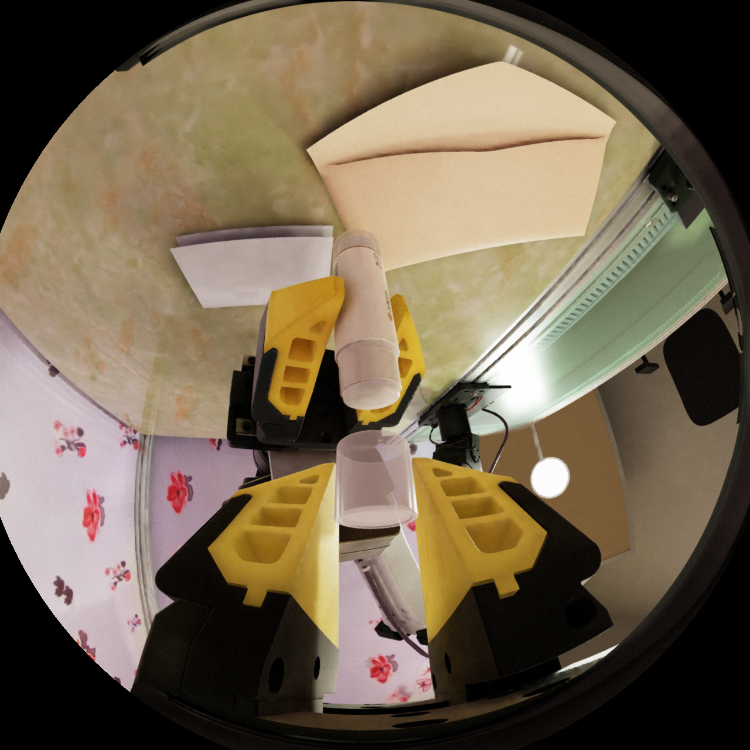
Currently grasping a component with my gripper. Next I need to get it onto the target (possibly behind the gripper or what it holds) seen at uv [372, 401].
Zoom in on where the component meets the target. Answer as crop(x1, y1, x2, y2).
crop(260, 330, 460, 530)
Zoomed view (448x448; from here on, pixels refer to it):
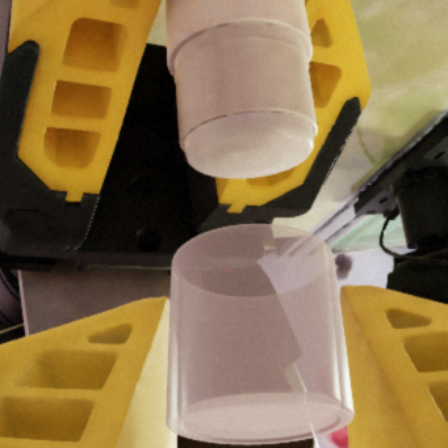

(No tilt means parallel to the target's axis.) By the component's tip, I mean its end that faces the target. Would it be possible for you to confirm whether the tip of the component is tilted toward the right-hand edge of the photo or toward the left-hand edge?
It is tilted toward the right-hand edge.

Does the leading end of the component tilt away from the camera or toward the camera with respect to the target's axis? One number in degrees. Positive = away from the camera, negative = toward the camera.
16

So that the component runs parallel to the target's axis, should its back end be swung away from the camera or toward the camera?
Away

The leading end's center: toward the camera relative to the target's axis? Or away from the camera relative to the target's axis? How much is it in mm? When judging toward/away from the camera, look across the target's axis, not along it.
Away, 4.2 mm

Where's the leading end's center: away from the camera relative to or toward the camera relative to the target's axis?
Away
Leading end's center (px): (253, 264)
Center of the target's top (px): (252, 161)
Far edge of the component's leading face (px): (256, 298)
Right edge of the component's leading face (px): (334, 258)
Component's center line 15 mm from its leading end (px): (257, 353)
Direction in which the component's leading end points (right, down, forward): [-0.04, -0.73, 0.69]
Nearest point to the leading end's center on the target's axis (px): (265, 257)
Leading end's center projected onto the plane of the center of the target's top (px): (241, 171)
